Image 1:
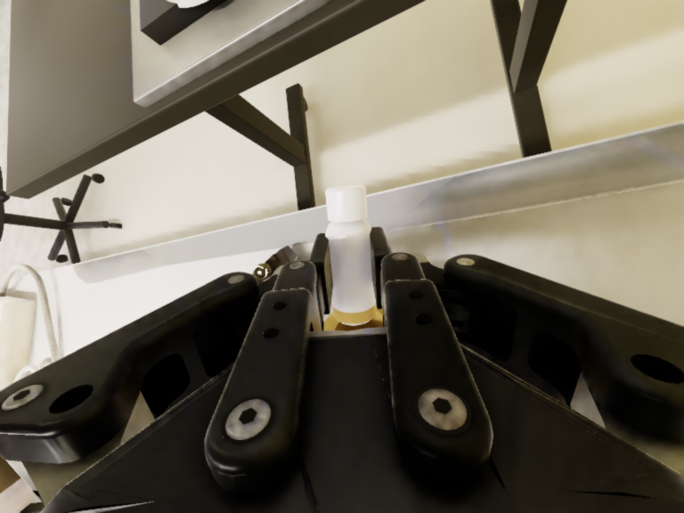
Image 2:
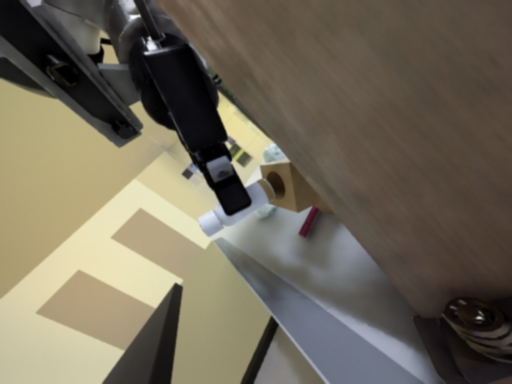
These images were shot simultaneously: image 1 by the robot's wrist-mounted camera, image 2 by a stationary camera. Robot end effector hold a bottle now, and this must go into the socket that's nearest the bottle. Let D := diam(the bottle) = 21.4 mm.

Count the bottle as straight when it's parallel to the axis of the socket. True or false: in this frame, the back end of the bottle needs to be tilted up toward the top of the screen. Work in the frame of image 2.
True
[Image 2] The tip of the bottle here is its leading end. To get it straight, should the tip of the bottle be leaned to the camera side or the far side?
Lean it 12° to the far side.
